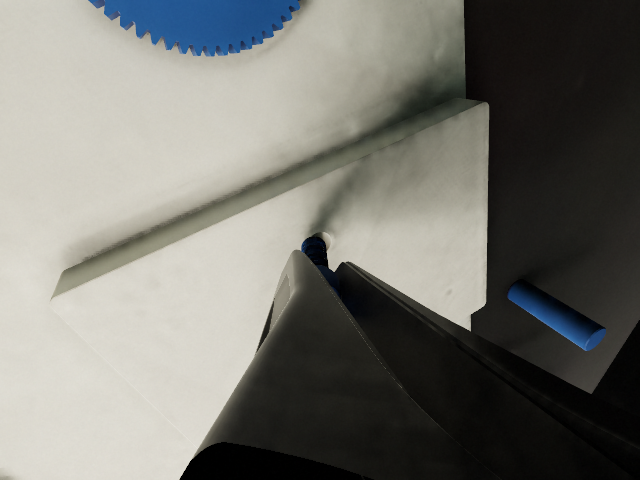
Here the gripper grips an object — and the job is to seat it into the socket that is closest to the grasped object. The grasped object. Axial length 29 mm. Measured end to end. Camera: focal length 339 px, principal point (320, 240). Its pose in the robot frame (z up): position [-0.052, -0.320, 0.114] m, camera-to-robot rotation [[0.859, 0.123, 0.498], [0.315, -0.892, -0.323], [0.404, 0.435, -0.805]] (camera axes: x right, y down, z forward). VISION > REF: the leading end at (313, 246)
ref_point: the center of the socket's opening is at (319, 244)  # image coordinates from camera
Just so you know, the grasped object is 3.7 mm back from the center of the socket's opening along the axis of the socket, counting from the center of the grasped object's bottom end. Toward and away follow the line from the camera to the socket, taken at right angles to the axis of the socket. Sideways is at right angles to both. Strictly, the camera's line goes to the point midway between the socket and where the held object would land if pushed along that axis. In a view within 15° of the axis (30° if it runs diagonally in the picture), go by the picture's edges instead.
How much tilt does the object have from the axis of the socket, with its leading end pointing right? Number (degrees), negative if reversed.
18
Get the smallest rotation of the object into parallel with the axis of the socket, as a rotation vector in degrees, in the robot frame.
[-8, 20, 0]
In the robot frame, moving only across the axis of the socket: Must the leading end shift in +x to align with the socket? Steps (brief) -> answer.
Move right ≈ 1.9 mm, along [0.57, 0.82, 0.00]
Move away from the camera ≈ 3.6 mm, along [0.82, -0.57, 0.00]
x: 1.9 × 0.57 + 3.6 × 0.82 = 4.0 mm
So: Yes
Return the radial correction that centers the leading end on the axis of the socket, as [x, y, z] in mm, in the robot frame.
[4.1, -0.5, 0.0]
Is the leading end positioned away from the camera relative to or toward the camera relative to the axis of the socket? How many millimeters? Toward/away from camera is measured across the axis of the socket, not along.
Toward, 3.6 mm
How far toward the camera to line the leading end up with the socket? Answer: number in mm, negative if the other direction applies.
-3.6
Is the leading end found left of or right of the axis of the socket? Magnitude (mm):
Left, 1.9 mm
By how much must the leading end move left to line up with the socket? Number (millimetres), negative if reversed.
-1.9
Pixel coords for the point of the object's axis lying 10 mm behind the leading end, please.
(314, 263)
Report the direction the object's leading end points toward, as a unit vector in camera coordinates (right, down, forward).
[-0.05, -0.48, 0.87]
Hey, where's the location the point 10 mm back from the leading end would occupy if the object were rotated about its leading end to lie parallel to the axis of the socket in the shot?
(326, 261)
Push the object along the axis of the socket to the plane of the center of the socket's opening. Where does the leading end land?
(309, 241)
